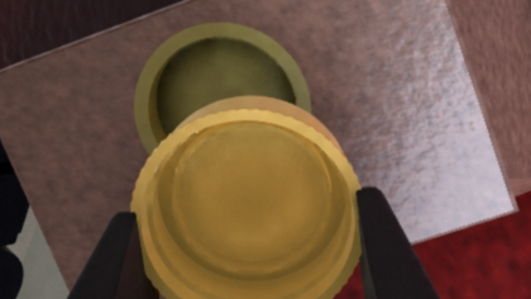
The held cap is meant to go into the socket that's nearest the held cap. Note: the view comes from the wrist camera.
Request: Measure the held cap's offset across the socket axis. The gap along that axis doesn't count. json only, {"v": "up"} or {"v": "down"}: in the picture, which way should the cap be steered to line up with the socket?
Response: {"v": "down"}

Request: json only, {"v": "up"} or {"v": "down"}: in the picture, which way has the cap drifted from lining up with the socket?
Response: {"v": "up"}

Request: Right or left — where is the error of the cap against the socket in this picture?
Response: Right

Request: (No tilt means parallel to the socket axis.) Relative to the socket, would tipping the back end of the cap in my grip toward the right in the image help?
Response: No
